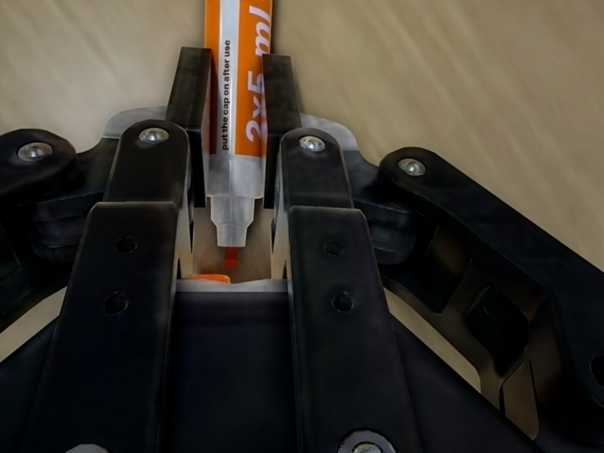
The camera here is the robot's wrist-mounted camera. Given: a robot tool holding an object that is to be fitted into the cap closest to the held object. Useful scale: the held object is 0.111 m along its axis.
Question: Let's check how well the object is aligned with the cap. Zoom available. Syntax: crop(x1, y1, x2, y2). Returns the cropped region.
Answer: crop(160, 130, 320, 290)
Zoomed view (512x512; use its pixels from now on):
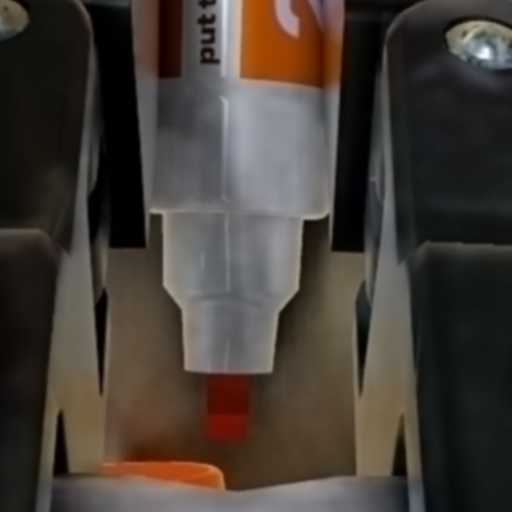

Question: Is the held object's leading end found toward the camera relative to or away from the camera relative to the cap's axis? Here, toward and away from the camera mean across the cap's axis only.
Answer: away

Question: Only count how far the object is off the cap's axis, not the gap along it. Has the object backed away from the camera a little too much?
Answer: Yes
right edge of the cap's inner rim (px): [210, 469]
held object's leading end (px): [226, 440]
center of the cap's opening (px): [130, 473]
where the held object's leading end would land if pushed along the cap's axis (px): [226, 467]

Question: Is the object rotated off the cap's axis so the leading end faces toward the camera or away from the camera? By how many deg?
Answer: away, 1°
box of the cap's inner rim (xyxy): [50, 463, 209, 484]
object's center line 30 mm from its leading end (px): [237, 85]
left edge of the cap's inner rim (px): [50, 476]
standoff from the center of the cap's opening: 2.3 mm

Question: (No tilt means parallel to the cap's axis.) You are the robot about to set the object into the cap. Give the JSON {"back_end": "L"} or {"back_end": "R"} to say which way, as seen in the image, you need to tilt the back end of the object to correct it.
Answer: {"back_end": "L"}

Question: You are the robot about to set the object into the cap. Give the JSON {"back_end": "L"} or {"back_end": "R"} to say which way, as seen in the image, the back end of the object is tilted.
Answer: {"back_end": "R"}
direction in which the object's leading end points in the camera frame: [-0.04, 1.00, 0.02]

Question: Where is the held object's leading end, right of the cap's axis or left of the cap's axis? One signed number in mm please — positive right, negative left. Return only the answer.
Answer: 7.9

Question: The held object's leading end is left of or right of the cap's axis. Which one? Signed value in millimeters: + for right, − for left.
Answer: 7.9
